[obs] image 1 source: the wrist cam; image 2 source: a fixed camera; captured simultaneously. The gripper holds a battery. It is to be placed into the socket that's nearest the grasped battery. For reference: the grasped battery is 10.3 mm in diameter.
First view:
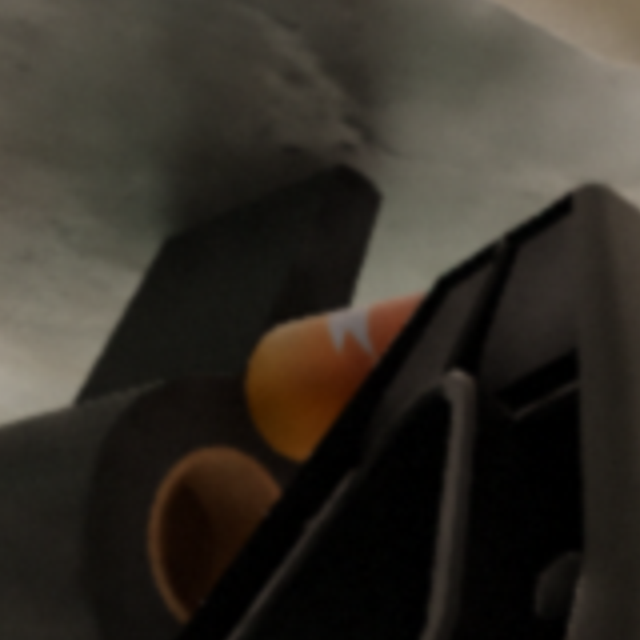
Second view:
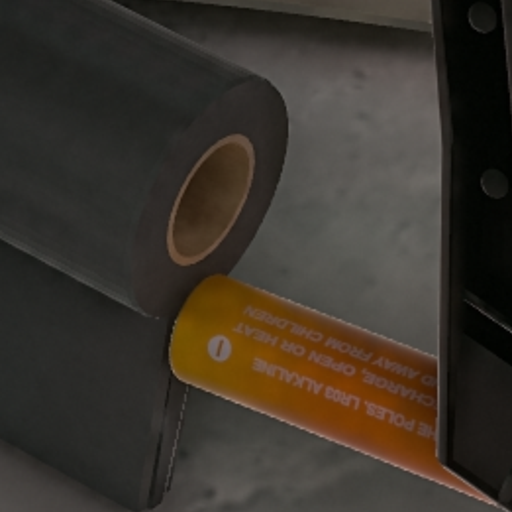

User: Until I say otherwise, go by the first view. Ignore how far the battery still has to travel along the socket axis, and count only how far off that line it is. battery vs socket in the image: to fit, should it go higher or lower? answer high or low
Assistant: low
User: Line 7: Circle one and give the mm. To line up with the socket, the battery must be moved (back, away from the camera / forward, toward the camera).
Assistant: Forward, toward the camera, 8 mm
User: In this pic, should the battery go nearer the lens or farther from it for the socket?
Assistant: Nearer
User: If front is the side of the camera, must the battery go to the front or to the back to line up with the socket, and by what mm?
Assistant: To the front, 8 mm.
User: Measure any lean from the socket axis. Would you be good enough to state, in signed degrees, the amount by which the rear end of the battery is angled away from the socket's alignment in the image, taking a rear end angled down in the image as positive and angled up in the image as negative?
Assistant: +2°
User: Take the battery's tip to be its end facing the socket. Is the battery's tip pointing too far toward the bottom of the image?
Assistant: No
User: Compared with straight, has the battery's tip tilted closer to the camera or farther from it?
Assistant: Farther from the camera.
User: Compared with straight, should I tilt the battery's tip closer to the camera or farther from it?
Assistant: Closer to the camera.
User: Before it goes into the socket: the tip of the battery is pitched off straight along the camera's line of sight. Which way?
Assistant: Away from the lens
